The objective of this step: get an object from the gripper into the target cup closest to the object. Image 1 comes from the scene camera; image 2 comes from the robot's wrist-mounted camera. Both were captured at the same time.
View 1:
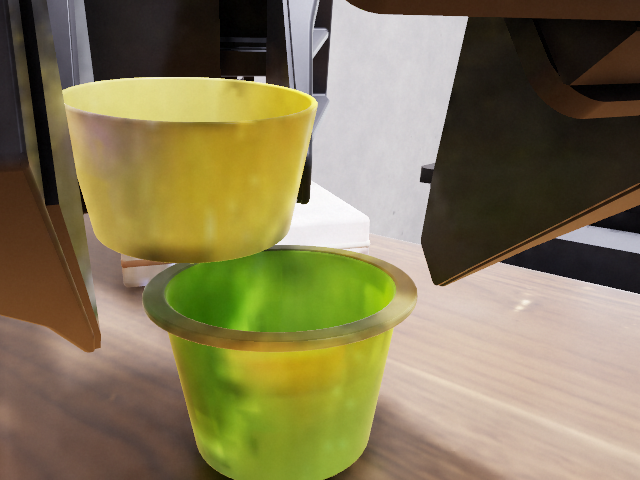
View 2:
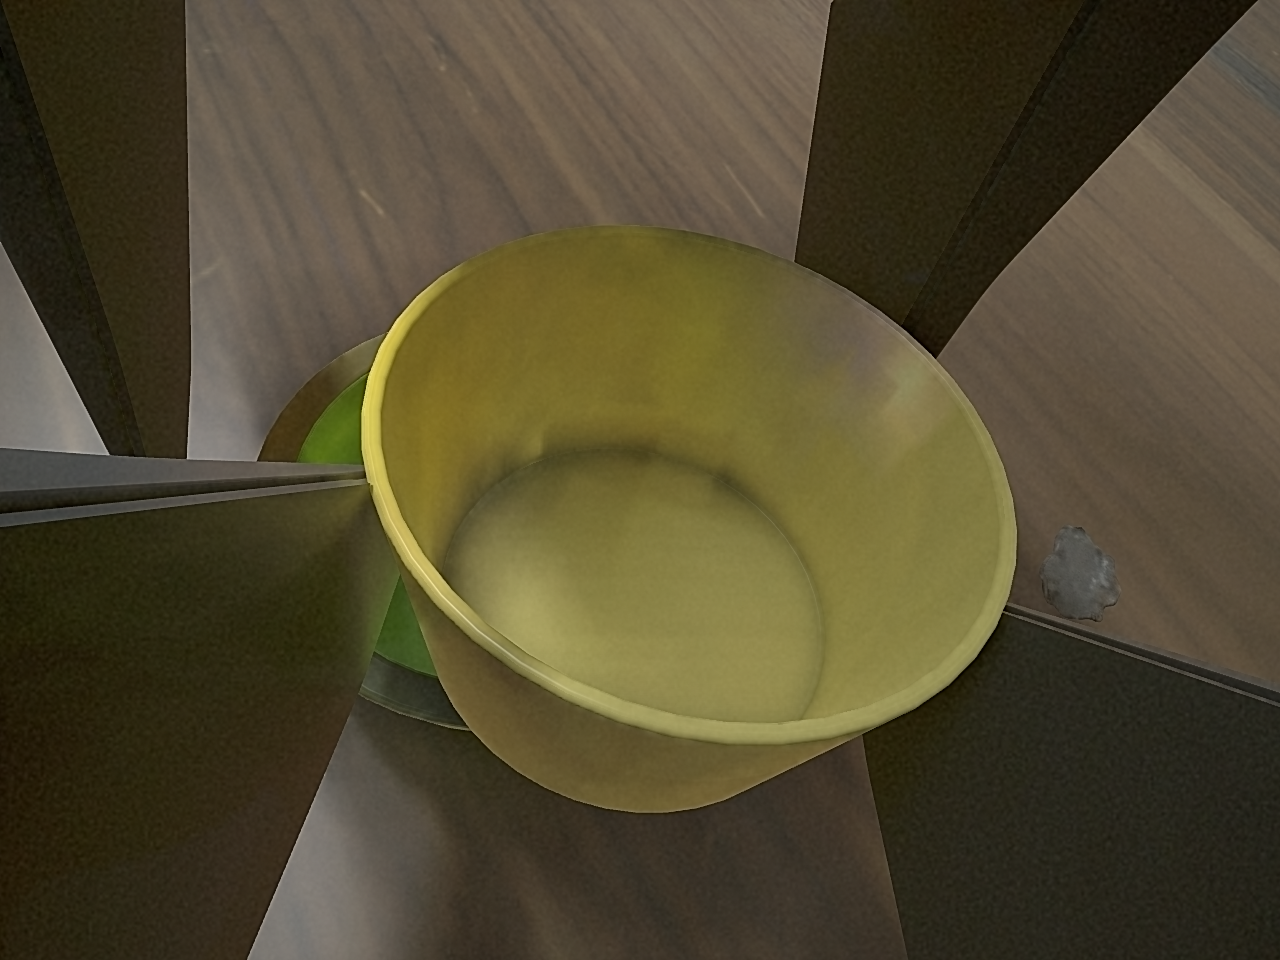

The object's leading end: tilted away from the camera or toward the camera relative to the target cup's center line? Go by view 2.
Toward
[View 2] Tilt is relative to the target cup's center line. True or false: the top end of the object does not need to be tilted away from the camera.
True
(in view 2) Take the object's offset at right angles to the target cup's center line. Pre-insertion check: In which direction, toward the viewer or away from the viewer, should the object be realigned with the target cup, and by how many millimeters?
Away from the viewer, 14.1 mm
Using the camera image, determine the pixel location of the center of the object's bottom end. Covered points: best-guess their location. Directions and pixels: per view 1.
(195, 223)
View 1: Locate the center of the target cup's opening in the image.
(281, 282)
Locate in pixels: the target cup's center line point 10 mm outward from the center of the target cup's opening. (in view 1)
(281, 236)
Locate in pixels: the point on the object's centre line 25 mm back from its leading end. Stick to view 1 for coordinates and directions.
(191, 110)
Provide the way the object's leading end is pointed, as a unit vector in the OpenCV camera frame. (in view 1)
[-0.06, 0.92, 0.39]
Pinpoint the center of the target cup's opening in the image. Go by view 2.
(499, 492)
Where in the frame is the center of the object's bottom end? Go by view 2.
(635, 604)
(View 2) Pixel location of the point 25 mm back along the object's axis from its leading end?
(696, 447)
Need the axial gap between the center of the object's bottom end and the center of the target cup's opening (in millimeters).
9.8 mm
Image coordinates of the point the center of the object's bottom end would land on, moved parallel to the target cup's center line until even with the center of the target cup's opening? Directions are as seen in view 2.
(617, 638)
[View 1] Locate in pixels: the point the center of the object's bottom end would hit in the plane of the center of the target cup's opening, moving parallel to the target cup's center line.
(197, 264)
